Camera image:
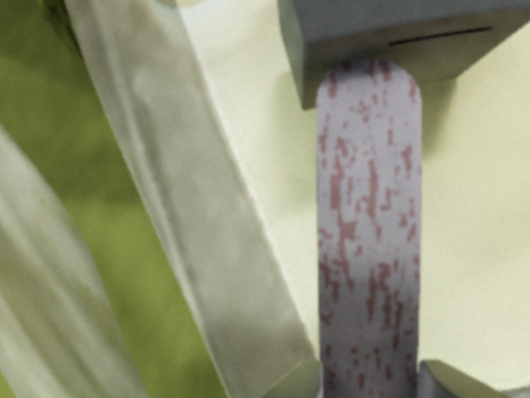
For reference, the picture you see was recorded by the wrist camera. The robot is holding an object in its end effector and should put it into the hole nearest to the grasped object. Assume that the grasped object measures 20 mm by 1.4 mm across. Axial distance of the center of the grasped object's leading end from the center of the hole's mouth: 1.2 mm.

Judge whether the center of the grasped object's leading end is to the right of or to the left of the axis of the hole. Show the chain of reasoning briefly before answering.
Leading end at (369, 59), hole at (441, 35)
Gap along the axis ≈ 1.2 mm
Pushed straight in, it lands at (367, 53)
Its miss has a component of 76.2 px to the left
Scale that way ≈ 5.32 px/mm
Offset = 76.2 / 5.32 = 14.3 mm
Final answer: left
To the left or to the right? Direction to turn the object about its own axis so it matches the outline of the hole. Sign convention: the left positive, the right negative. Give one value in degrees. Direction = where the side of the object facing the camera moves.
2
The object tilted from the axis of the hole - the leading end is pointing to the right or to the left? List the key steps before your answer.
Leading end at (369, 59)
50 mm back along its center line: (369, 315)
If it were straight, that would be at (433, 308)
The difference has a component of 62.8 px to the left
At about 5.06 px/mm, that's 62.8 / 5.06 = 12.4 mm
Its tail end leans asin(12.4 / 50) = 14° that way, so its leading end points to the right
Final answer: right
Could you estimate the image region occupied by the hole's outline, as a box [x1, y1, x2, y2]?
[387, 26, 494, 46]
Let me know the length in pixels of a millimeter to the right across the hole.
5.3
